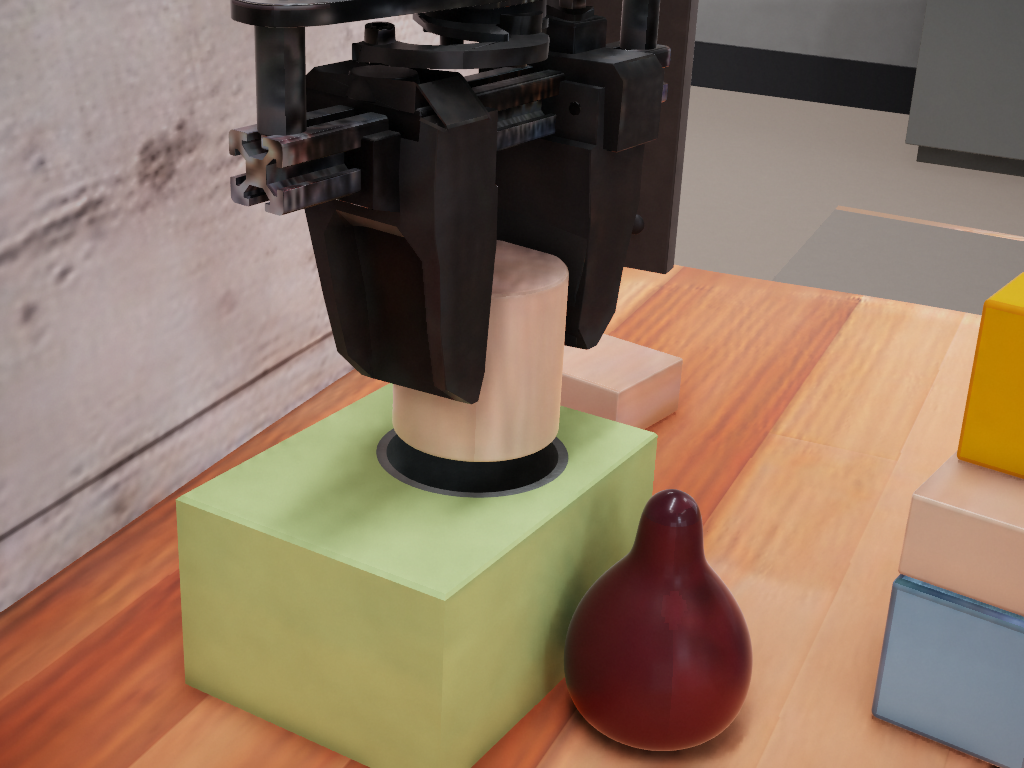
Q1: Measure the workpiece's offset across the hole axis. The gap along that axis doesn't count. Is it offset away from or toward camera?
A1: Toward
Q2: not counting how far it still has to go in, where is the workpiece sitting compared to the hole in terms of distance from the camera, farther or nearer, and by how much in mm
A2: nearer, 2.8 mm
